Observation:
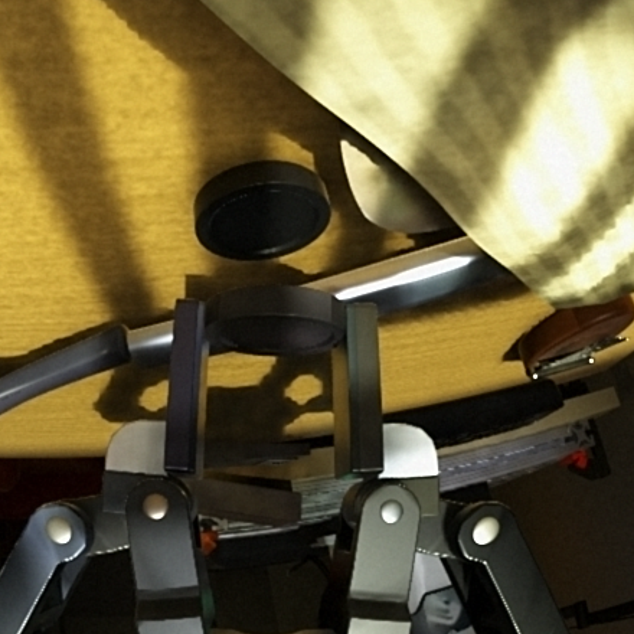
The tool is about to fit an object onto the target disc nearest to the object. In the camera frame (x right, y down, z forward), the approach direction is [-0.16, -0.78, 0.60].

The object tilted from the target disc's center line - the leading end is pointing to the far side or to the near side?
Near side

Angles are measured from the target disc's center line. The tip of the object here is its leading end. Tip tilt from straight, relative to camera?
5° toward the camera.

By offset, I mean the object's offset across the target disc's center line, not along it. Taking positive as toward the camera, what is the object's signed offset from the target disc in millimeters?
-5.8 mm

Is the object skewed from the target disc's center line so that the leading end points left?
No

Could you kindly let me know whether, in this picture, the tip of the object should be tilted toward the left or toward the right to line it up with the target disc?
The tip should be tilted toward the left.

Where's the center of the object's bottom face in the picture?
(275, 310)

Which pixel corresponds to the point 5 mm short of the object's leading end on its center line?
(275, 331)

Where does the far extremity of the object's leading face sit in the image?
(280, 331)

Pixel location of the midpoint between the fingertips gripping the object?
(274, 314)

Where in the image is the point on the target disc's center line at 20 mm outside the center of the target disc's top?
(277, 303)

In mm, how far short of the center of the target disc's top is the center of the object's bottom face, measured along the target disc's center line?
19.0 mm

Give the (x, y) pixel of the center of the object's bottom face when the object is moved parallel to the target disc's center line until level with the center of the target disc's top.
(263, 239)

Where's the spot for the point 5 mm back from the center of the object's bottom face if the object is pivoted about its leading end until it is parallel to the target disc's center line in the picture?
(279, 330)

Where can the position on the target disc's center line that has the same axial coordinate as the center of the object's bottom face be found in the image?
(276, 299)
